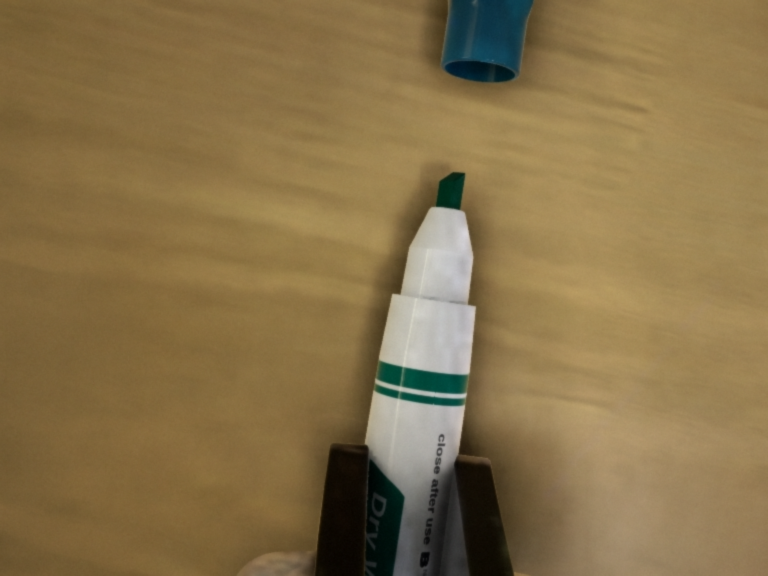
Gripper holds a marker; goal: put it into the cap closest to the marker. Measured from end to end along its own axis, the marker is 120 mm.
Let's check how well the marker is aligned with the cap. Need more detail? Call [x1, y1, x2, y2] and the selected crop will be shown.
[280, 30, 600, 350]
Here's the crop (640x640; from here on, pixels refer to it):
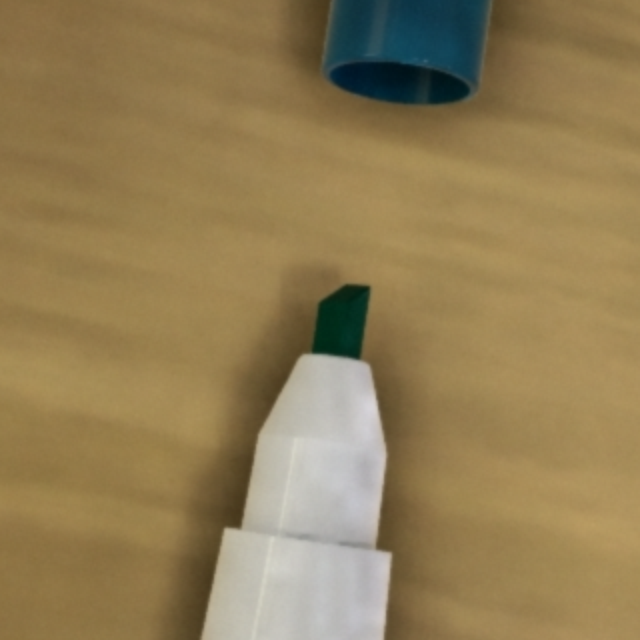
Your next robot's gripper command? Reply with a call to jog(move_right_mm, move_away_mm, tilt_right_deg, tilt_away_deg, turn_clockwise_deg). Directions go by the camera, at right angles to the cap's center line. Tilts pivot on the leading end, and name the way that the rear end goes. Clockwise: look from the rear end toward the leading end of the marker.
jog(1.7, -2.1, 0, 1, 0)
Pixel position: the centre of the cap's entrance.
[399, 83]
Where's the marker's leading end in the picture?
[351, 281]
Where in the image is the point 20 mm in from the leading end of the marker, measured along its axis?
[319, 493]
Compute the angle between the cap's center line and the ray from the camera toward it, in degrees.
74
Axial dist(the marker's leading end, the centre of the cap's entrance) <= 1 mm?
no
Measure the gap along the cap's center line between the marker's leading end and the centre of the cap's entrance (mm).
18.3
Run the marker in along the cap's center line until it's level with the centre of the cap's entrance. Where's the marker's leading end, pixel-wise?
[380, 87]
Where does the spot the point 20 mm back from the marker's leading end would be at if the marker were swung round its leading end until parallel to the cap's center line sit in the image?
[320, 493]
